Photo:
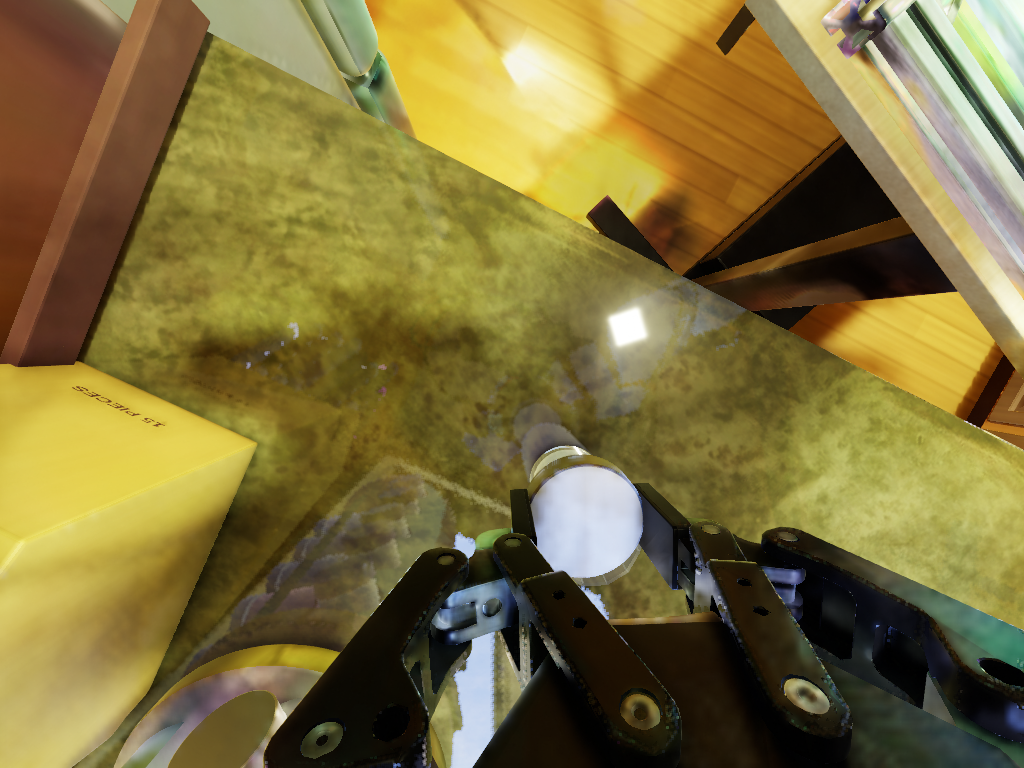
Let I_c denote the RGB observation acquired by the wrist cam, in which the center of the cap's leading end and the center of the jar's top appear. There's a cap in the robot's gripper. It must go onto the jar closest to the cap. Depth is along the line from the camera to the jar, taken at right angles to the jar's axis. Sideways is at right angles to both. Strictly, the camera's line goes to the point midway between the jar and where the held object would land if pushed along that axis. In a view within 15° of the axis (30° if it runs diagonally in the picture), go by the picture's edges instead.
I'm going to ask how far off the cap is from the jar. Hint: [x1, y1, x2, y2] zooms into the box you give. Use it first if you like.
[440, 370, 700, 630]
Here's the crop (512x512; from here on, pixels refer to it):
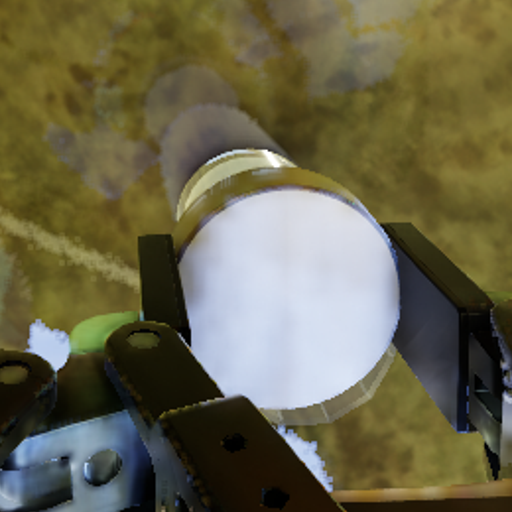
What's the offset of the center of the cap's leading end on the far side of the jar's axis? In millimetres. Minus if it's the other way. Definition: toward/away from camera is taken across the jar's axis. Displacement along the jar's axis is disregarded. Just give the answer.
-17.0
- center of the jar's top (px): (305, 338)
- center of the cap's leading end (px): (273, 272)
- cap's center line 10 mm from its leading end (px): (283, 293)
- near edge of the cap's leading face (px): (223, 174)
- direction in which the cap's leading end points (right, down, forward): [-0.03, -0.09, 1.00]
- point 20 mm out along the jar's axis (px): (331, 391)
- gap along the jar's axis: 2.5 mm
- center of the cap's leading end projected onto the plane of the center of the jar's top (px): (270, 267)
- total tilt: 1 degree
